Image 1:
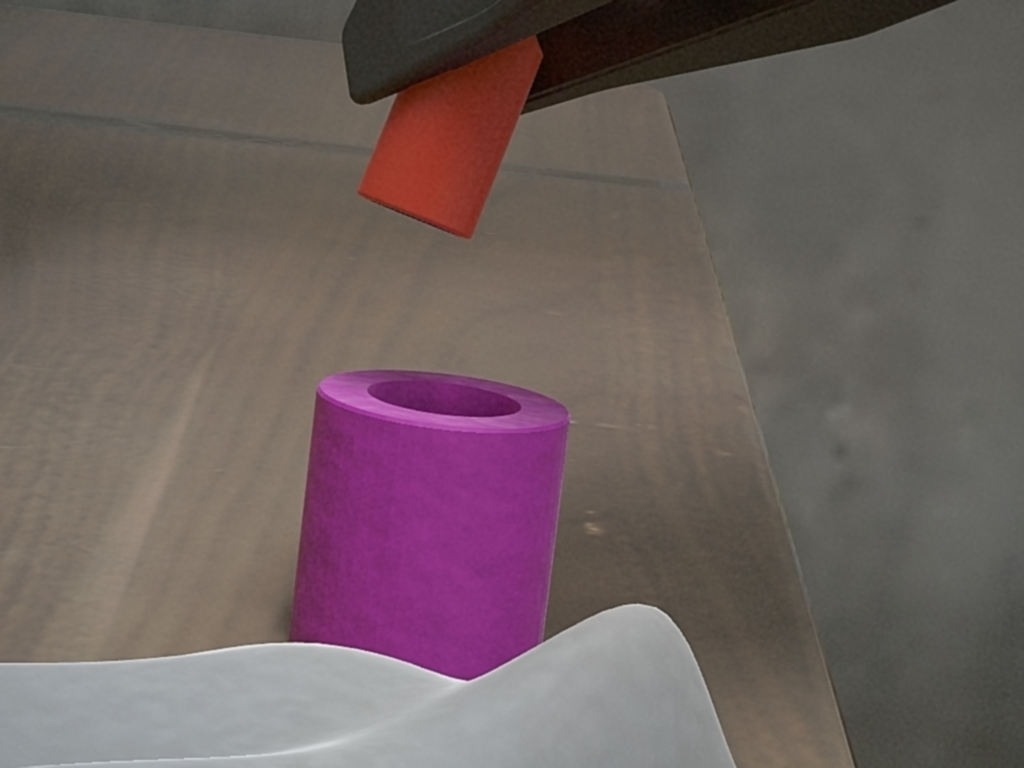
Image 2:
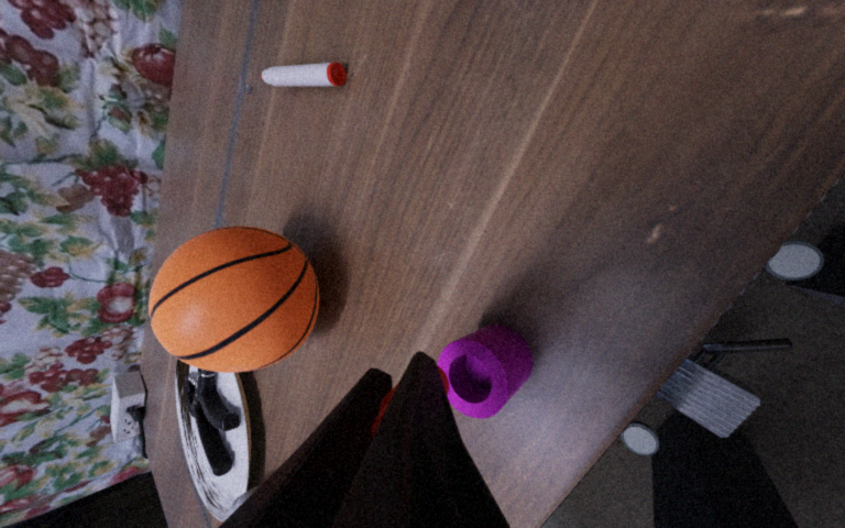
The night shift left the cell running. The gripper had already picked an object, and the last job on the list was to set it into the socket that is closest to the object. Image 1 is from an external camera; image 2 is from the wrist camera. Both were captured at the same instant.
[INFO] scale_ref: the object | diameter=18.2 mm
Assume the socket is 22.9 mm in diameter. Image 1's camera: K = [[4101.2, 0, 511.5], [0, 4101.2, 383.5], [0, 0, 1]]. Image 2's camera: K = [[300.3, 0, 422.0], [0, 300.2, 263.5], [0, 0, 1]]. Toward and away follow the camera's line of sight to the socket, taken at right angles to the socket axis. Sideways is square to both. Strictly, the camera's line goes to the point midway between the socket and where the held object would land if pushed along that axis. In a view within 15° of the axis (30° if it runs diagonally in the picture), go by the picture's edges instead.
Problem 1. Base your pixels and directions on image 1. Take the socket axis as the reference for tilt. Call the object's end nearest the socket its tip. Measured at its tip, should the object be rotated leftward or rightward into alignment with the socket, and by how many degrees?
Rightward, 15°

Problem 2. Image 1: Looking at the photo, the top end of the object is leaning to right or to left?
right

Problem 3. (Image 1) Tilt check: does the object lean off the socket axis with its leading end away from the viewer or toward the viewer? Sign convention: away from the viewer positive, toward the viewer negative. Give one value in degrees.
-10

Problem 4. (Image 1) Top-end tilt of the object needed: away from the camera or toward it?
The top end needs tilting 10° toward the camera.
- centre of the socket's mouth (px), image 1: (444, 398)
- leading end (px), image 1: (413, 217)
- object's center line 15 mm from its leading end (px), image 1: (451, 122)
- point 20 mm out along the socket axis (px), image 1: (460, 265)
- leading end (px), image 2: (428, 383)
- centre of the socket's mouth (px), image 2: (469, 378)
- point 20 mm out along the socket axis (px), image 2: (447, 394)
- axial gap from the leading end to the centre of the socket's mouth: 25.8 mm
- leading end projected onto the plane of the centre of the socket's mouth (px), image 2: (458, 364)
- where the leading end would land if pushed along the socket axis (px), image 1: (393, 389)

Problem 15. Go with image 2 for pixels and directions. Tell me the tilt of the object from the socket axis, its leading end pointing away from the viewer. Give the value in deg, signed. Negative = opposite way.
+15

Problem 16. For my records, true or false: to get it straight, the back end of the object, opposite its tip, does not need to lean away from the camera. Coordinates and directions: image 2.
False

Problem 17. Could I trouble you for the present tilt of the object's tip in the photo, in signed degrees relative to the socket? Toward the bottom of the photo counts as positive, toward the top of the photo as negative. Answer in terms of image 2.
-11°

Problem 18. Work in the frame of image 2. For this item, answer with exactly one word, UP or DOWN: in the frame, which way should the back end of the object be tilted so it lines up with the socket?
UP
